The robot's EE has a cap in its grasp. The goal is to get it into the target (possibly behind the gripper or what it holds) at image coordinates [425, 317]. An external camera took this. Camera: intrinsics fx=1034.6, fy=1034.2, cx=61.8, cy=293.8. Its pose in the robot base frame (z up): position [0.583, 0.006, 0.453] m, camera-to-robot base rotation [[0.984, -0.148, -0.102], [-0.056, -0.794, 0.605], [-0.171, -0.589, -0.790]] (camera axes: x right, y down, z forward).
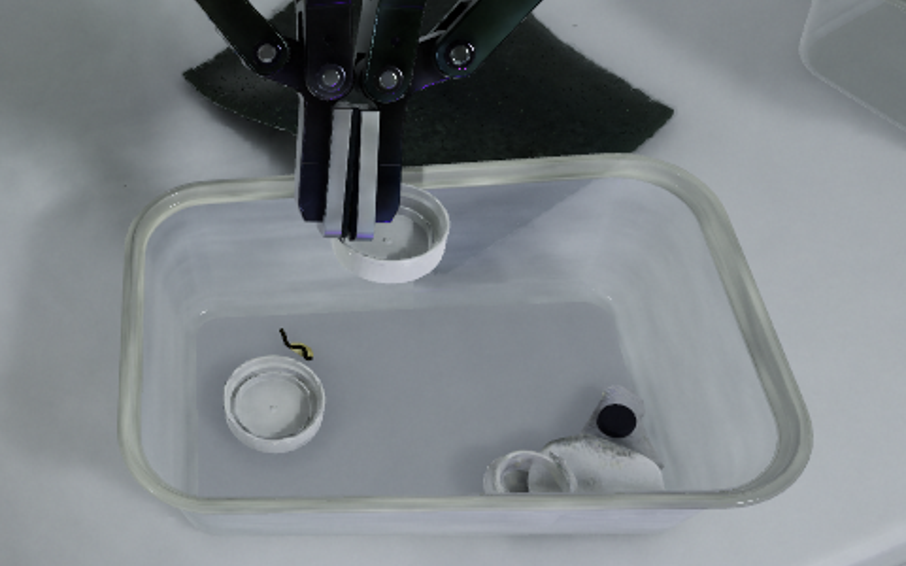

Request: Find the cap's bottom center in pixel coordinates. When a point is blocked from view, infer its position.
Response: (386, 243)
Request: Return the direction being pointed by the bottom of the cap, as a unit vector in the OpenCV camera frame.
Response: [0.15, 0.65, 0.75]
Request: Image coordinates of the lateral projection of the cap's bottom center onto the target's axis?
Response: (428, 304)
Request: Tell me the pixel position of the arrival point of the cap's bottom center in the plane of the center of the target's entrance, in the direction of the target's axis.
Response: (385, 257)
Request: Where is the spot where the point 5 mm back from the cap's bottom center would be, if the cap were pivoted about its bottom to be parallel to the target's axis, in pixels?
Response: (388, 232)
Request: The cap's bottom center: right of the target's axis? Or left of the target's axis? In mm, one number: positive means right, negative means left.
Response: -14
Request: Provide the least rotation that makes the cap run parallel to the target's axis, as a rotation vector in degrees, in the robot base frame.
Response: [4, -2, 0]
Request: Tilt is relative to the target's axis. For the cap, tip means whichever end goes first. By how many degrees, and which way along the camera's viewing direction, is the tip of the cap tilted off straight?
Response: 4° toward the camera
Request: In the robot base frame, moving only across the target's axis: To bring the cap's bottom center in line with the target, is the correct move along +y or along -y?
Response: -y
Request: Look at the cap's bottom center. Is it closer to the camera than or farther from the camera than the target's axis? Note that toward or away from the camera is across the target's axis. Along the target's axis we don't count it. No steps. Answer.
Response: Farther
